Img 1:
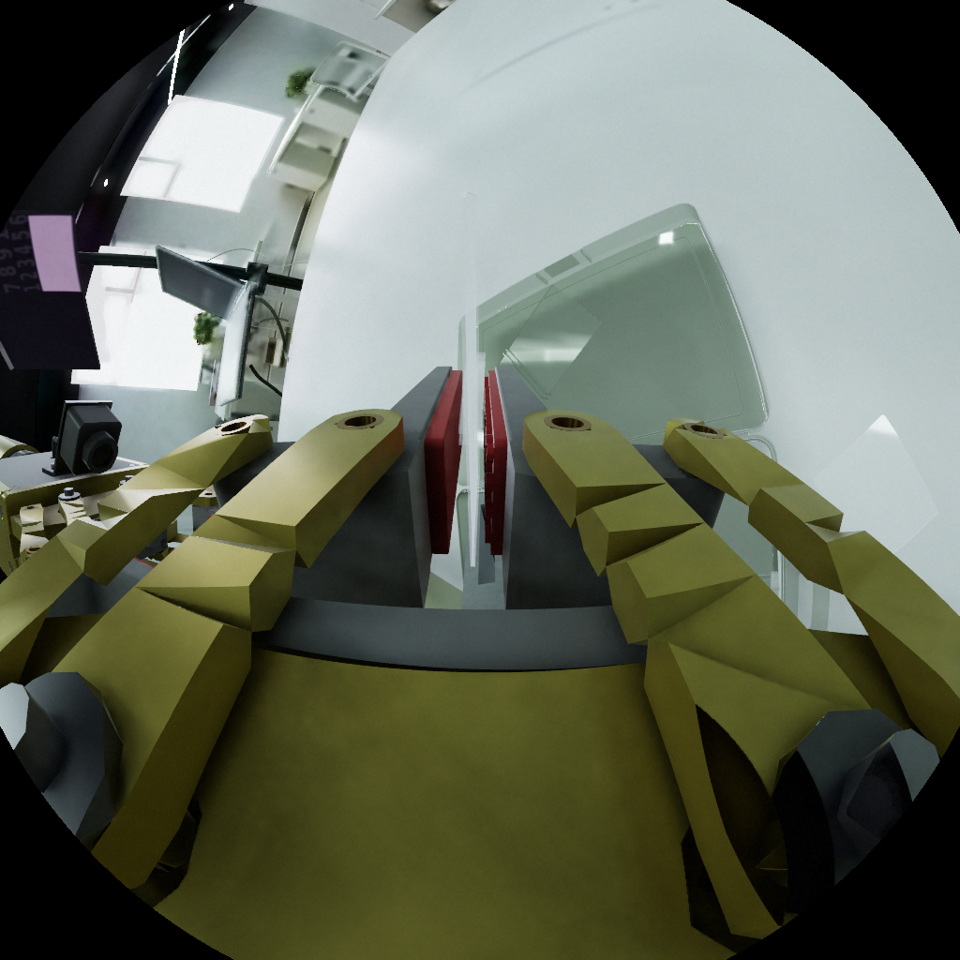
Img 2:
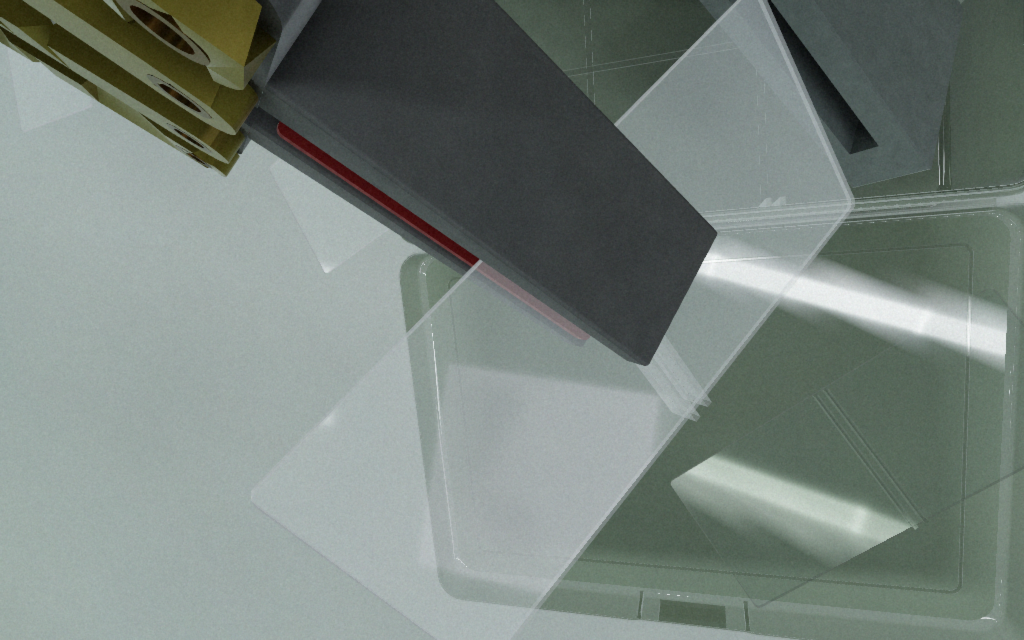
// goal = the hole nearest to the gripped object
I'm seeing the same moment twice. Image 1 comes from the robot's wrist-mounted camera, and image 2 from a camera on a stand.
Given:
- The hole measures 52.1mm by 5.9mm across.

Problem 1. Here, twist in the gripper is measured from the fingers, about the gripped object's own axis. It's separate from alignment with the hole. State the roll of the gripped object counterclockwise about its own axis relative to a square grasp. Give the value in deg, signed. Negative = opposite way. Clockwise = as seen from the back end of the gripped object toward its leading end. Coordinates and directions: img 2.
-1
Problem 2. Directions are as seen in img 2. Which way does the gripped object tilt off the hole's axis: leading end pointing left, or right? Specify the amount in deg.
Right, 18°
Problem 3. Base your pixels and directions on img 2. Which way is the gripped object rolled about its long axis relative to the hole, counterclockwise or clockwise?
Clockwise
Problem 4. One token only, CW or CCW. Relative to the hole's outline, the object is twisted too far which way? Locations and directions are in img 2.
CW
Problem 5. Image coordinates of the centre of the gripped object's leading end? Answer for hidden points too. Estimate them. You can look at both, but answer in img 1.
(475, 517)
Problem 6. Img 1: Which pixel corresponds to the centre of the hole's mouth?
(486, 537)
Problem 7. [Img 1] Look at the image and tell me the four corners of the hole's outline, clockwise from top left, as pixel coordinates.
(480, 504), (493, 502), (495, 582), (478, 584)
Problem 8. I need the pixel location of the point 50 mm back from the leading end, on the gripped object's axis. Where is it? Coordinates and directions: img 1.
(473, 406)
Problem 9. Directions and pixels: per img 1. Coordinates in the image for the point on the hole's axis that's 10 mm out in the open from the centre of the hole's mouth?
(481, 517)
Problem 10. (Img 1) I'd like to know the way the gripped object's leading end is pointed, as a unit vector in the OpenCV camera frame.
[0.00, 0.73, 0.68]
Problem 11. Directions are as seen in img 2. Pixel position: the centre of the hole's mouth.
(799, 65)
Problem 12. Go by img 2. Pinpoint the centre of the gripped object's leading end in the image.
(808, 104)
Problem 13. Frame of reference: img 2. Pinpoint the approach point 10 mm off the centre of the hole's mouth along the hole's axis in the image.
(786, 104)
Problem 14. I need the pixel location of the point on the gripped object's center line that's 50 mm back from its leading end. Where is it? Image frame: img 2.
(645, 291)
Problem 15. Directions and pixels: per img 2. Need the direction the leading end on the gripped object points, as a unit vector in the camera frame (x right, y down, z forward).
[0.66, -0.71, 0.25]
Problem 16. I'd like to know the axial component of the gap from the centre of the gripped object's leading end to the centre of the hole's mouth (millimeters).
8.9 mm
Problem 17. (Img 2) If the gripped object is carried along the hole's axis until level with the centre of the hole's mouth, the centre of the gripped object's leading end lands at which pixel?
(819, 69)
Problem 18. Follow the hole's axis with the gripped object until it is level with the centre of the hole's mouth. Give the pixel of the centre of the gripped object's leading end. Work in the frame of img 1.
(480, 535)
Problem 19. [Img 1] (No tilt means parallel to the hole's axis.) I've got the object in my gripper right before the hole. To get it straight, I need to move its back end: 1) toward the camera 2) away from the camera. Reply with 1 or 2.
2
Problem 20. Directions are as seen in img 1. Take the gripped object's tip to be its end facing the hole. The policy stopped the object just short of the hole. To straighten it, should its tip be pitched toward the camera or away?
Its tip should be pitched toward the camera.
